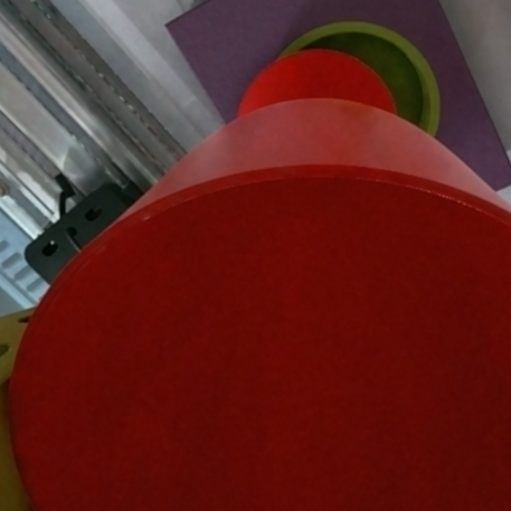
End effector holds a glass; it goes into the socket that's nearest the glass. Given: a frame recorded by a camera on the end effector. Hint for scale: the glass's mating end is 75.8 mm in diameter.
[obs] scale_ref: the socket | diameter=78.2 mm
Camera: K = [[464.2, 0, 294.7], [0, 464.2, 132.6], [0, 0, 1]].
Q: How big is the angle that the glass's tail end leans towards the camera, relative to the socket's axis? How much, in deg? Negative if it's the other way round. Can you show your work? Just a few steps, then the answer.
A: If it were straight, the glass would be seen about 16° from end-on
It's seen about 15° from end-on
Its tail end leans 16 - 15 = 1° closer to the camera, so its leading end points farther from the camera
So: 1
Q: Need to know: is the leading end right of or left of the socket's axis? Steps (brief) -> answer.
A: Leading end at (317, 130), socket at (348, 113)
Gap along the axis ≈ 8.0 mm
Pushed straight in, it lands at (317, 125)
Its miss has a component of 32.8 px left
Scale that way ≈ 2.05 px/mm
Offset = 32.8 / 2.05 = 16.0 mm
So: Left
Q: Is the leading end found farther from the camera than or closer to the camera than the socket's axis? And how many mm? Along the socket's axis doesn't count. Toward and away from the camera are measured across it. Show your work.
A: Leading end at (317, 130), socket at (348, 113)
Gap along the axis ≈ 8.0 mm
Pushed straight in, it lands at (317, 125)
Its miss has a component of 8.7 px farther from the camera
Scale that way ≈ 1.97 px/mm
Offset = 8.7 / 1.97 = 4.4 mm
So: 4.4 mm farther
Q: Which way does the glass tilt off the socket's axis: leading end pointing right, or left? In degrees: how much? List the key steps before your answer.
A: Leading end at (317, 130)
50 mm back along its center line: (317, 165)
If it were straight, that would be at (316, 167)
The difference has a component of 1.8 px right
At about 2.68 px/mm, that's 1.8 / 2.68 = 0.7 mm
Its tail end leans asin(0.7 / 50) = 1° that way, so its leading end points left
So: 1 degree left
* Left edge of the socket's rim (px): (269, 121)
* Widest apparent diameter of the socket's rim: 162 px
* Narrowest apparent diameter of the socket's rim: 155 px
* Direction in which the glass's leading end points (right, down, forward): [0.04, -0.27, 0.96]
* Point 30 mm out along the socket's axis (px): (353, 130)
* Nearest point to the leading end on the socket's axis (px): (349, 117)
